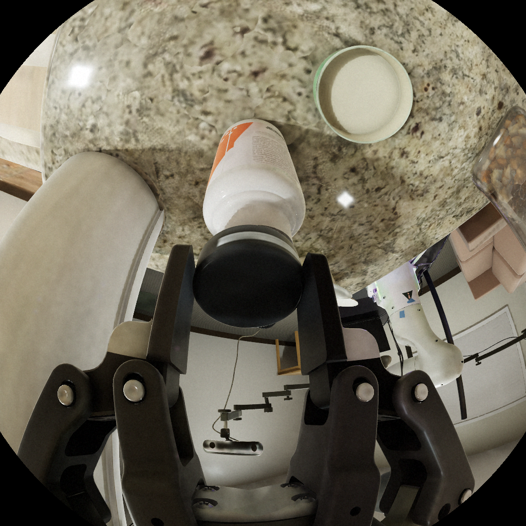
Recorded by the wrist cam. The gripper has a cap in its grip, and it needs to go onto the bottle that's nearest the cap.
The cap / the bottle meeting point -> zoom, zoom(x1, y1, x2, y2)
zoom(160, 200, 310, 350)
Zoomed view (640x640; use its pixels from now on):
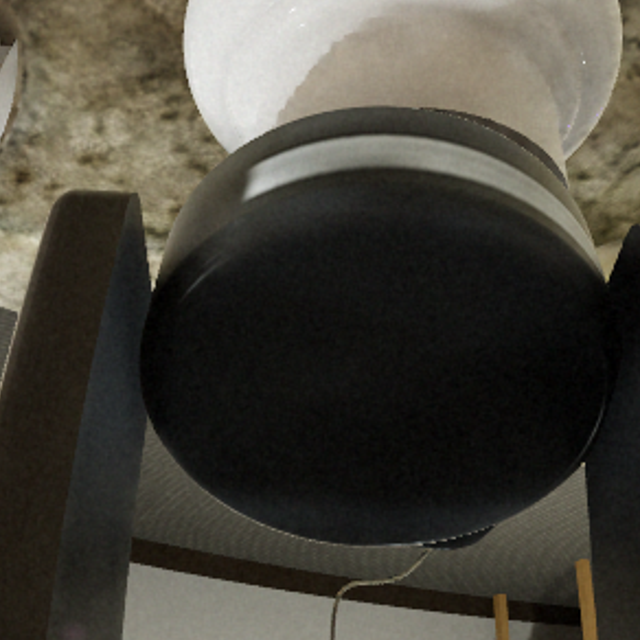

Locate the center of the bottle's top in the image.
(409, 224)

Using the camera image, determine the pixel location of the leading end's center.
(379, 300)

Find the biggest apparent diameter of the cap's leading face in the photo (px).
434 px

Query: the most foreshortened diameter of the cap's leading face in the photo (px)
344 px

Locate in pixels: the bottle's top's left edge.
(246, 229)

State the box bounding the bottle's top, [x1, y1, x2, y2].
[247, 107, 570, 312]

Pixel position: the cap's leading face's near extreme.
(371, 102)

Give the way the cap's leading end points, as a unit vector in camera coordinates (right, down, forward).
[-0.07, -0.59, 0.80]

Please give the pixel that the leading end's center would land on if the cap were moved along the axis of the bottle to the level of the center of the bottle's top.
(378, 229)

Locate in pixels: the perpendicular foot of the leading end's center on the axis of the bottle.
(412, 295)

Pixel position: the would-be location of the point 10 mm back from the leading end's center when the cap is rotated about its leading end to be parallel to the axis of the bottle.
(381, 396)

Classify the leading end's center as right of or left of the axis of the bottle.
left

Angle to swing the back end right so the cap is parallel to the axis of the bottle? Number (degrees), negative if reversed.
-1

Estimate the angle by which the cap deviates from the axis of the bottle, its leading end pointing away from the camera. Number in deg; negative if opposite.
18

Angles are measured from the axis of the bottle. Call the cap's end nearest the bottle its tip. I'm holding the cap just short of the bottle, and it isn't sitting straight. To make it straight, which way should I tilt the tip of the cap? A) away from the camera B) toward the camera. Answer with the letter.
B

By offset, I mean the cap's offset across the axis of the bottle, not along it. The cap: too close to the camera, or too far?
Too far
